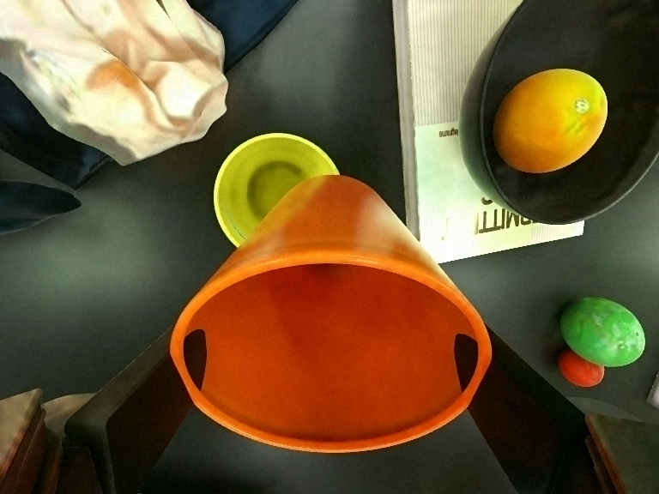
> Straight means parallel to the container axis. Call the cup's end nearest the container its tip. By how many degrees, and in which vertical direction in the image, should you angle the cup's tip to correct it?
18° down
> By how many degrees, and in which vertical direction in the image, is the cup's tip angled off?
18° up
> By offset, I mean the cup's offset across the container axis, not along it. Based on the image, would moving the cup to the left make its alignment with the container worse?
No
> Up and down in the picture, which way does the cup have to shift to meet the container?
Up
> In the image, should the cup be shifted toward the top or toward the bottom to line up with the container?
Toward the top
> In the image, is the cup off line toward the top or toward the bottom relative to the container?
Toward the bottom
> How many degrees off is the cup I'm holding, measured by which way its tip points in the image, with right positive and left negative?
11°
